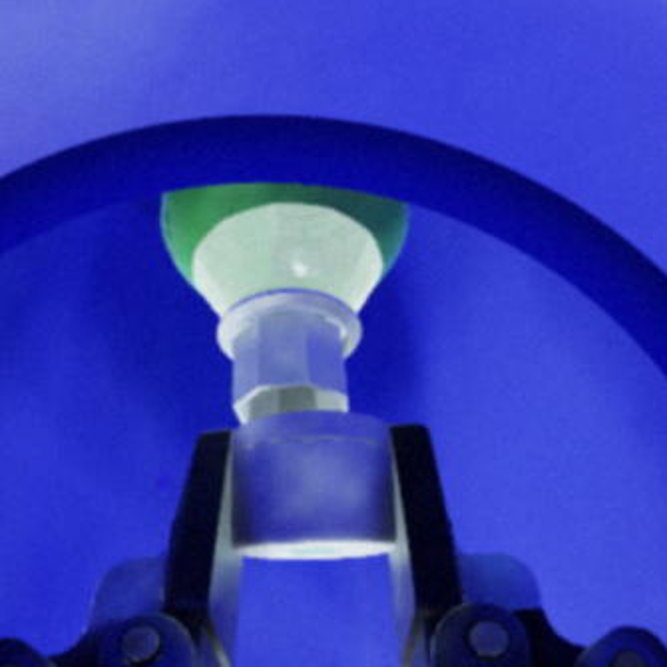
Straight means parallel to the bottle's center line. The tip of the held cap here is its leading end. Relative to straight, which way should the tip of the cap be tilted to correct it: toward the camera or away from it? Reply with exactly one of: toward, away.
away
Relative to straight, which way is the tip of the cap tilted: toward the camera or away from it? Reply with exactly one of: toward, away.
toward
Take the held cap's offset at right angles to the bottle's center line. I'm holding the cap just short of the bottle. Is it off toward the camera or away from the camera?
It's off toward the camera.
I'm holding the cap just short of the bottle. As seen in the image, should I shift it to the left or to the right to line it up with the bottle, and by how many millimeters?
To the left, 3.7 mm
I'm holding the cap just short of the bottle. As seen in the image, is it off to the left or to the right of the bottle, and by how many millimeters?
To the right, 3.7 mm
